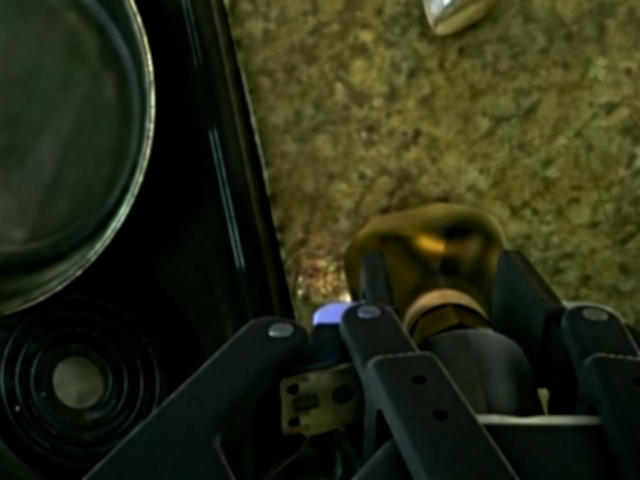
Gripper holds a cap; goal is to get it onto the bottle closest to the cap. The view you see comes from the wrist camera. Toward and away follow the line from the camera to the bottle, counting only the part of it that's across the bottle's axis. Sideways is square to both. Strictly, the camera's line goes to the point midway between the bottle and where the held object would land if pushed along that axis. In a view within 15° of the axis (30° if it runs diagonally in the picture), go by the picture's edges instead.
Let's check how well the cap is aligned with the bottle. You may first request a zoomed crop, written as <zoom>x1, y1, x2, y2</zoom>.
<zoom>390, 210, 640, 460</zoom>
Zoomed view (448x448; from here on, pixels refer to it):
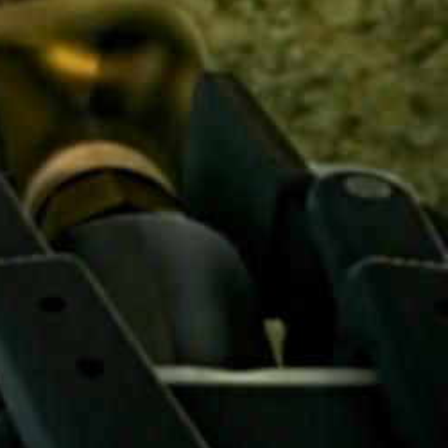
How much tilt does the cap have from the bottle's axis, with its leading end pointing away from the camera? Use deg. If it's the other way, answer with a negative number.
-35
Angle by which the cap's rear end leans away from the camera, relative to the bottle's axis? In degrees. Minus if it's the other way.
35
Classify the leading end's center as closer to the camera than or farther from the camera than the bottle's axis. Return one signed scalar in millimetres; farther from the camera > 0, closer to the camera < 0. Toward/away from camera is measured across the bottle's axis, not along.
-3.9
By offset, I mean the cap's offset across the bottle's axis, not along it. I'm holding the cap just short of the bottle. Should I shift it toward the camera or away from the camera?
I should shift it away from the camera.
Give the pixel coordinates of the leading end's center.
(127, 286)
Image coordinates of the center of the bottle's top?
(127, 289)
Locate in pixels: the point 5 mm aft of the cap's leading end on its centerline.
(133, 316)
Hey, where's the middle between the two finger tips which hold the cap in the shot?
(86, 124)
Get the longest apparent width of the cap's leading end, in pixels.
233 px
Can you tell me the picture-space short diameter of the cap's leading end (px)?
144 px
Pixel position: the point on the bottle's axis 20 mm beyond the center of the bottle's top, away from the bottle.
(145, 336)
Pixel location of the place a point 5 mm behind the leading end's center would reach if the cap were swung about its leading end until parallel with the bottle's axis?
(131, 297)
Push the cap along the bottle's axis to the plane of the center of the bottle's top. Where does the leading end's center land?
(118, 264)
